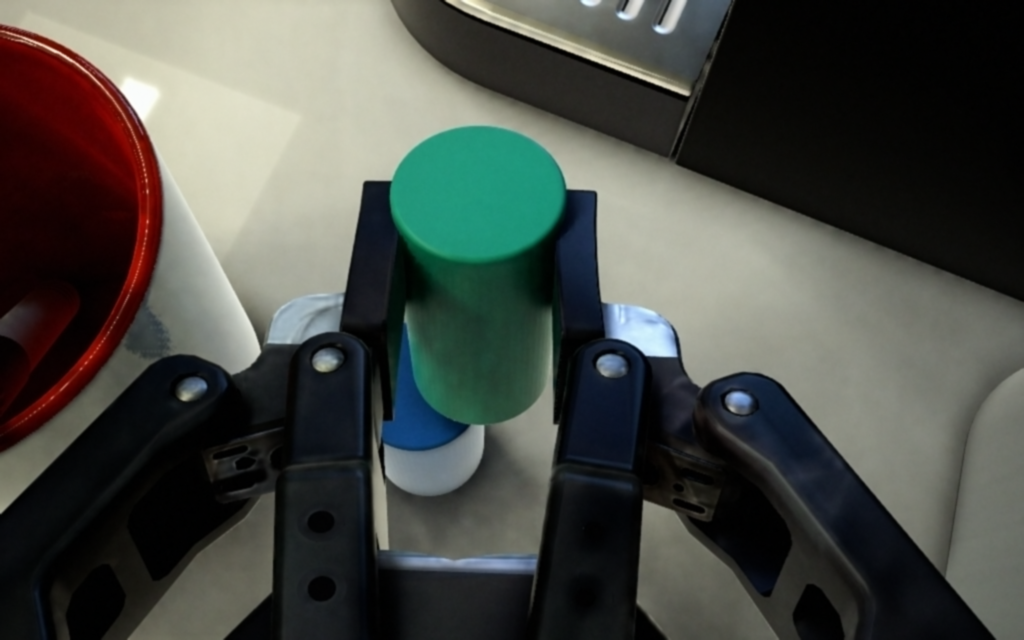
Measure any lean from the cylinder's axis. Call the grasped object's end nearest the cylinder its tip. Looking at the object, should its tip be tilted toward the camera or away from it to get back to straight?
away
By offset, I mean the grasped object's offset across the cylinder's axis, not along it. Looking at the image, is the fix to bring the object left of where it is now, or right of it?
The fix is to bring it left.
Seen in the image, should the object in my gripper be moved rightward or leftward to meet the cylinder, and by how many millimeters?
Leftward, 14 mm
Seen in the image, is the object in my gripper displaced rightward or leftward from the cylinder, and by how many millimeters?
Rightward, 14 mm
